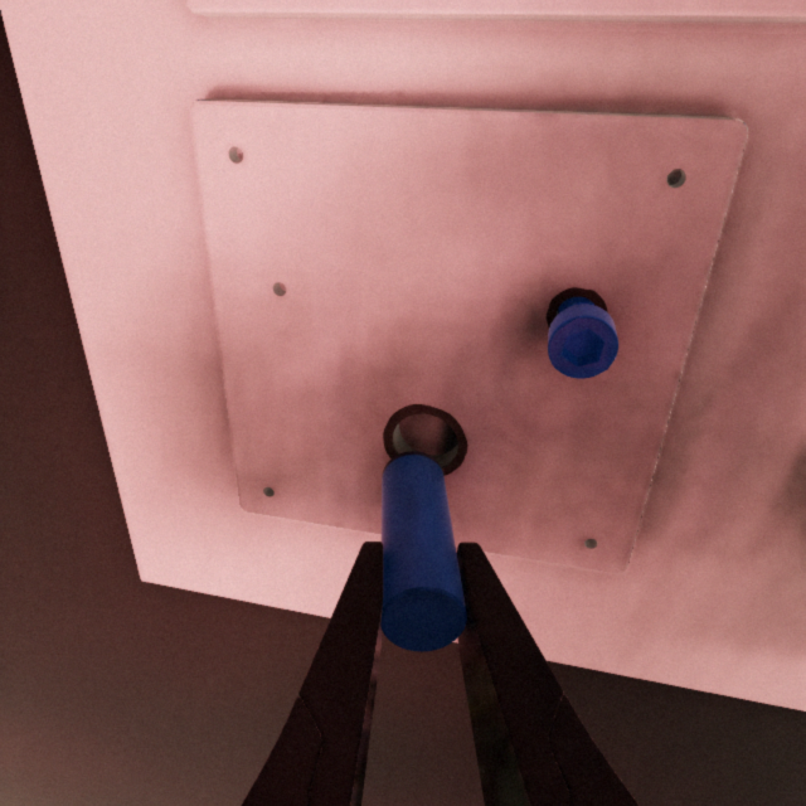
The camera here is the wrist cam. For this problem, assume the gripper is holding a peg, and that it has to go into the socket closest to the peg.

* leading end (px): (412, 476)
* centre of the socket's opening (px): (424, 443)
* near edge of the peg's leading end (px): (421, 450)
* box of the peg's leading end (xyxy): [381, 450, 443, 502]
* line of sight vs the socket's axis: 32.8°
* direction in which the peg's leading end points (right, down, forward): [-0.02, -0.42, 0.91]
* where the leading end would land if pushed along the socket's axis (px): (415, 470)
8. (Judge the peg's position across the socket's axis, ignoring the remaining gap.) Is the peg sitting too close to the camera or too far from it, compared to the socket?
Too far
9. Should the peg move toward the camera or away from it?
toward
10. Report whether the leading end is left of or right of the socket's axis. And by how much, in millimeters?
0 mm
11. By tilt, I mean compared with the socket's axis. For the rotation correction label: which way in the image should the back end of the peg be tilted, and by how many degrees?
Left, 12.3°
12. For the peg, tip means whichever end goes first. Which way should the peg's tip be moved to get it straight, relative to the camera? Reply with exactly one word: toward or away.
toward
